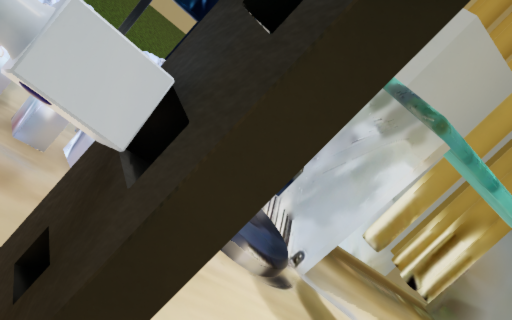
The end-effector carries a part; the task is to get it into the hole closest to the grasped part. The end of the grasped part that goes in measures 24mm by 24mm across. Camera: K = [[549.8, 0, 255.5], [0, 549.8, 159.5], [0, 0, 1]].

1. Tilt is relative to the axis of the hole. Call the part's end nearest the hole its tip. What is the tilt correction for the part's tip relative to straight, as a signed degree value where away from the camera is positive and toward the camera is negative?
+6°

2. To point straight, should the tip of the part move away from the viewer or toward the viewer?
away

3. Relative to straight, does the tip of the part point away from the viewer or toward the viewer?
toward

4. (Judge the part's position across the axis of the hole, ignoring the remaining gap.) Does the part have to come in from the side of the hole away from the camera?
Yes

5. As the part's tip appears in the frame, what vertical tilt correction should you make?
Tip tilted up

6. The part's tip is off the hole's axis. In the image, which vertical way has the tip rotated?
Down

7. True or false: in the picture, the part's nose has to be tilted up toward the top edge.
True

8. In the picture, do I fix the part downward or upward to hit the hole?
Fix it downward in the picture.
